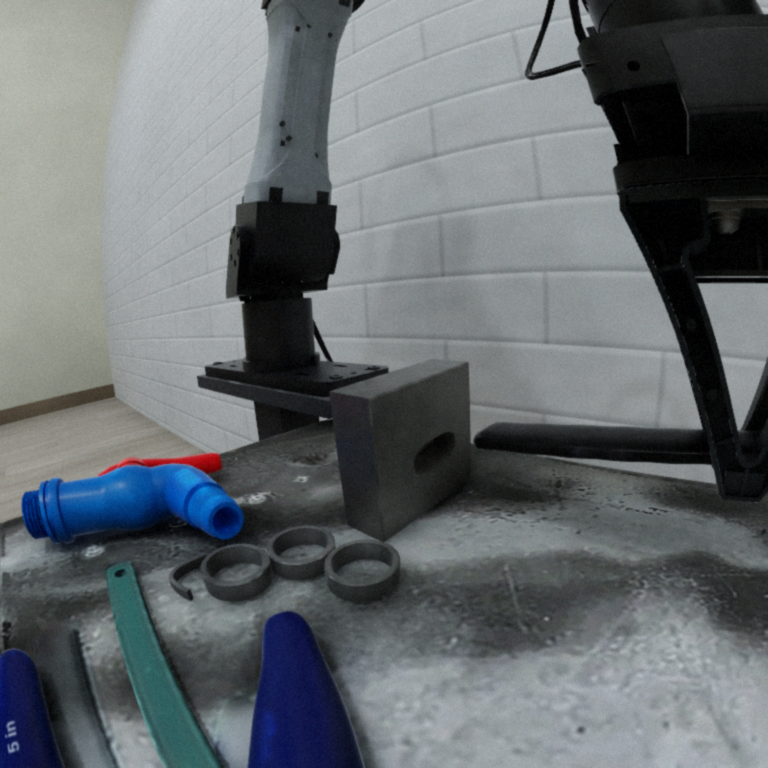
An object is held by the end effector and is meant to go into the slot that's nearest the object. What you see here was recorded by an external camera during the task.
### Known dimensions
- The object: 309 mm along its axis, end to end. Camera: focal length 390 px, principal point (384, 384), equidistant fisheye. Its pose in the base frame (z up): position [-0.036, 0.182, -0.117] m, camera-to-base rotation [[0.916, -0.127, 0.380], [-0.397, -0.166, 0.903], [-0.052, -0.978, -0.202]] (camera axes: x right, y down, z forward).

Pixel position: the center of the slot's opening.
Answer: (435, 452)
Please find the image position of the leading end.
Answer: (483, 434)
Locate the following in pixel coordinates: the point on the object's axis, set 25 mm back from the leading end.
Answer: (548, 438)
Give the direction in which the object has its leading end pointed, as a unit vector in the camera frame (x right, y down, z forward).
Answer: [-0.74, 0.00, 0.68]
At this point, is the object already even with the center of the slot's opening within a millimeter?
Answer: No
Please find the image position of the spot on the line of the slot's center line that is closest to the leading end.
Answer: (470, 460)
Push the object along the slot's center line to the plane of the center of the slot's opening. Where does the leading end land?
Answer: (448, 427)
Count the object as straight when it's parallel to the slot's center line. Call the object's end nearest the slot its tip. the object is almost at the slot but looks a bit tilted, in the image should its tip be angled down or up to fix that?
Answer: its tip should be angled up.
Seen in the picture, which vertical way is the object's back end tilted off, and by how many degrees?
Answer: Up, 5.7°
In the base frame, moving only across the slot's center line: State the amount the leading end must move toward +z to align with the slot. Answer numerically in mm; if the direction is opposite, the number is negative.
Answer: -7
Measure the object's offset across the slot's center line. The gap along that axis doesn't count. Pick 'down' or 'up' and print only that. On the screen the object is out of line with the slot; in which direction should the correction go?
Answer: down
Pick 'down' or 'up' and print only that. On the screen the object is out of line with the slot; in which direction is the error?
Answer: up
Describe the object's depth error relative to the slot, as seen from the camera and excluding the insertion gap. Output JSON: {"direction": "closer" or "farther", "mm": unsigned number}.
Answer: {"direction": "farther", "mm": 5}
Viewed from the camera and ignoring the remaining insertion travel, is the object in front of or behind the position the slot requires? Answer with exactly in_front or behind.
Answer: behind
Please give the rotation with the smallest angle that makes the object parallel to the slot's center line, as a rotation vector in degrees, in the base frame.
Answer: [5, 2, -1]
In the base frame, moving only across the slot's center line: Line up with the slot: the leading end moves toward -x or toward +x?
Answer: -x
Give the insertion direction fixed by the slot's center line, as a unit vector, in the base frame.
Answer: [-0.40, 0.91, 0.00]
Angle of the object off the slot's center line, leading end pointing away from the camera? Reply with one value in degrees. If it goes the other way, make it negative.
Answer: 1.5
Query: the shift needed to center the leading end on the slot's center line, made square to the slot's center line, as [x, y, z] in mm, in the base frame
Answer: [-8.0, -3.5, -7.2]
